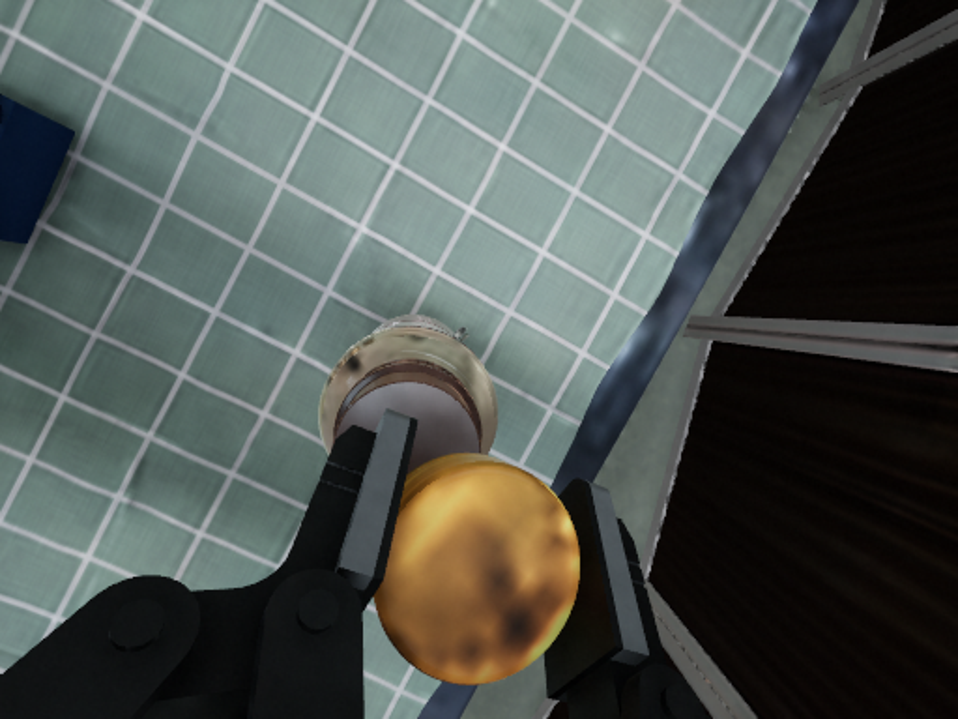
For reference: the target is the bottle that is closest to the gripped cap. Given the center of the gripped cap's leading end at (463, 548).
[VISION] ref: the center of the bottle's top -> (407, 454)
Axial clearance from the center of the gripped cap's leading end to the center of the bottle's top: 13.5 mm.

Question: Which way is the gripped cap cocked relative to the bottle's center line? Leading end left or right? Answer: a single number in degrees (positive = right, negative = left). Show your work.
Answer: Leading end at (463, 548)
10 mm back along its center line: (475, 562)
If it were straight, that would be at (467, 573)
The difference has a component of 8.8 px right
At about 5.23 px/mm, that's 8.8 / 5.23 = 1.7 mm
Its back end leans asin(1.7 / 10) = 10° that way, so its leading end points left
Final answer: -10

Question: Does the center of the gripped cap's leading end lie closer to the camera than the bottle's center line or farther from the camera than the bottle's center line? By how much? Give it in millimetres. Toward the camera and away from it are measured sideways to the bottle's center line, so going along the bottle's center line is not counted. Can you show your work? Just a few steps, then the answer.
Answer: Leading end at (463, 548), bottle at (407, 454)
Gap along the axis ≈ 13.5 mm
Pushed straight on, it lands at (458, 520)
Its miss has a component of 70.0 px farther from the camera
Scale that way ≈ 4.11 px/mm
Offset = 70.0 / 4.11 = 17.0 mm
Final answer: farther, 17.0 mm

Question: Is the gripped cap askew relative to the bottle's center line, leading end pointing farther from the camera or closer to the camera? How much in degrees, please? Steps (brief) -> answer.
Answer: Leading end at (463, 548)
10 mm back along its center line: (475, 562)
If it were straight, that would be at (467, 573)
The difference has a component of 9.6 px closer to the camera
At about 4.95 px/mm, that's 9.6 / 4.95 = 1.9 mm
Its back end leans asin(1.9 / 10) = 11° that way, so its leading end points farther from the camera
Final answer: farther, 11°

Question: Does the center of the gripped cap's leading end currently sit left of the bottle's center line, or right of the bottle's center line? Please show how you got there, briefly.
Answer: Leading end at (463, 548), bottle at (407, 454)
Gap along the axis ≈ 13.5 mm
Pushed straight on, it lands at (458, 520)
Its miss has a component of 47.7 px right
Scale that way ≈ 4.29 px/mm
Offset = 47.7 / 4.29 = 11.1 mm
Final answer: right
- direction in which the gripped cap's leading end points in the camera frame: [-0.27, 0.09, 0.96]
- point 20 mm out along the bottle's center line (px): (404, 485)
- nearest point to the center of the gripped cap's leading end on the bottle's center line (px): (405, 474)
